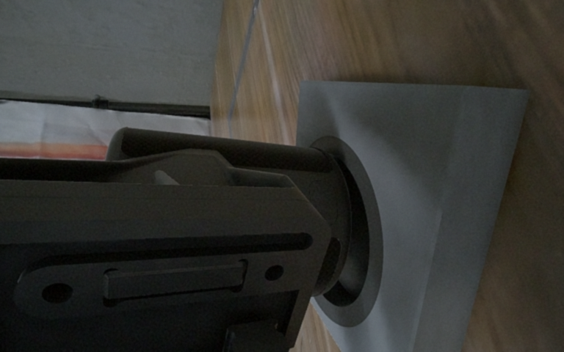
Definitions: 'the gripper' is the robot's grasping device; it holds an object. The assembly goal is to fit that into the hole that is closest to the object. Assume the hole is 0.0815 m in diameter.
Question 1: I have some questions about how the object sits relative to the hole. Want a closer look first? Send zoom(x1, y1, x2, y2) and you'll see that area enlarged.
zoom(190, 32, 510, 352)
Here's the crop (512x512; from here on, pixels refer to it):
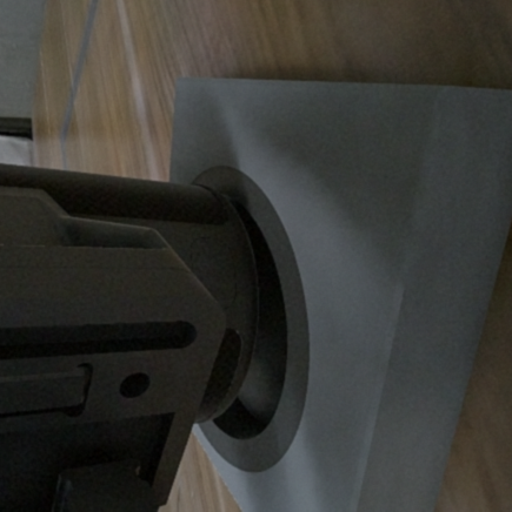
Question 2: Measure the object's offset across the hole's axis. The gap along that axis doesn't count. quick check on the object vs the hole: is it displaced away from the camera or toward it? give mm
away from the camera, 5 mm
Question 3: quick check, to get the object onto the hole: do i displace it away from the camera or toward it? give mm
toward the camera, 5 mm
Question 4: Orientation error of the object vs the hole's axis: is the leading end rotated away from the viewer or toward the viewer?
away
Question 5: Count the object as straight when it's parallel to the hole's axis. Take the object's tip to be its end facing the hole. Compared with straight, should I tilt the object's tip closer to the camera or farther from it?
Closer to the camera.
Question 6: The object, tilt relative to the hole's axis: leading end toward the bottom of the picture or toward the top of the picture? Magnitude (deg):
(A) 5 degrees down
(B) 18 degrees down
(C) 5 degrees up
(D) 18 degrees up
A
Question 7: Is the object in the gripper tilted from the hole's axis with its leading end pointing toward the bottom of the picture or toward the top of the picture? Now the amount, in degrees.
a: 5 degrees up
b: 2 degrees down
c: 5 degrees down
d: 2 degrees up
c
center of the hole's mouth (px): (218, 313)
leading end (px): (197, 300)
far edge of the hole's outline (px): (175, 315)
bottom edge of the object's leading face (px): (200, 416)
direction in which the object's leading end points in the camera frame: [0.93, 0.07, 0.37]
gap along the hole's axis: 5 mm
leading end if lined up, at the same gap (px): (205, 314)
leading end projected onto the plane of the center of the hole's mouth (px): (210, 299)
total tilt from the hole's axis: 7 degrees
